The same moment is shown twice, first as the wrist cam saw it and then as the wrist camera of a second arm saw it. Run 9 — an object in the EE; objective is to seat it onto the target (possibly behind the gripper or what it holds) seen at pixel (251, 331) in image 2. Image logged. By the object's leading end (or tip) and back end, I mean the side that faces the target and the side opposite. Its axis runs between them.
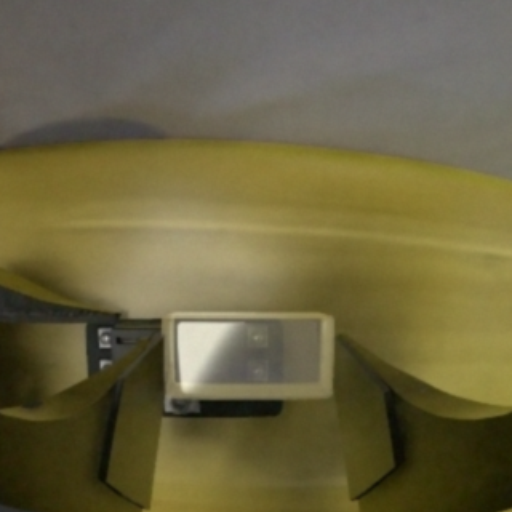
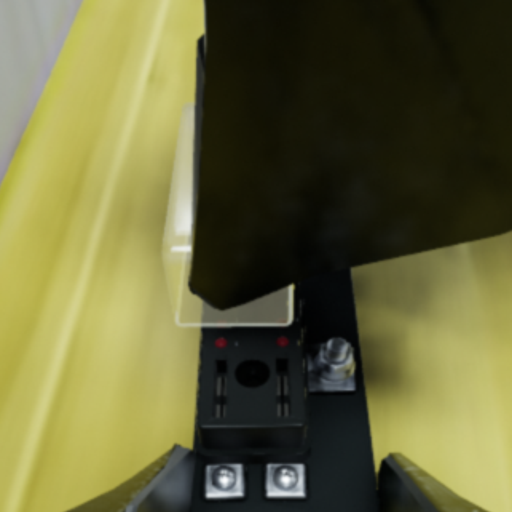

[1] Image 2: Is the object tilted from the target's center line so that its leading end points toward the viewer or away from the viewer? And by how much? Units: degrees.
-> 0 deg

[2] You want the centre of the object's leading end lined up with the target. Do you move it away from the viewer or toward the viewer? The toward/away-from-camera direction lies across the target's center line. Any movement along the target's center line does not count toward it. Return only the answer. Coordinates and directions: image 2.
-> toward

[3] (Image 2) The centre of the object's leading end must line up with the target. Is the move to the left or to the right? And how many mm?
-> 2.6 mm right

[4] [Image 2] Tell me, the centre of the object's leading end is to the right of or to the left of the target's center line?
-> left
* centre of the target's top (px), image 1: (174, 359)
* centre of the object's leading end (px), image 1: (247, 349)
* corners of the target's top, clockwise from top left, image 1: (108, 327), (243, 326), (244, 390), (111, 388)
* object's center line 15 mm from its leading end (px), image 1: (247, 354)
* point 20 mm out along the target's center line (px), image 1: (166, 367)
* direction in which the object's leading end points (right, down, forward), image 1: [0.01, -0.02, 1.00]
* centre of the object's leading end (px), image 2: (237, 241)
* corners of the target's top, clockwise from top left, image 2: (205, 254), (299, 251), (308, 426), (193, 428)
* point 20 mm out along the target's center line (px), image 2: (249, 278)
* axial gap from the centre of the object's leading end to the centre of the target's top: 3.1 mm
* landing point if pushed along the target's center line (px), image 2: (237, 249)
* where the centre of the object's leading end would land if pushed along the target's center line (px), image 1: (247, 348)

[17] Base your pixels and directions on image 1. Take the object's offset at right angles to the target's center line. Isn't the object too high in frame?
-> Yes
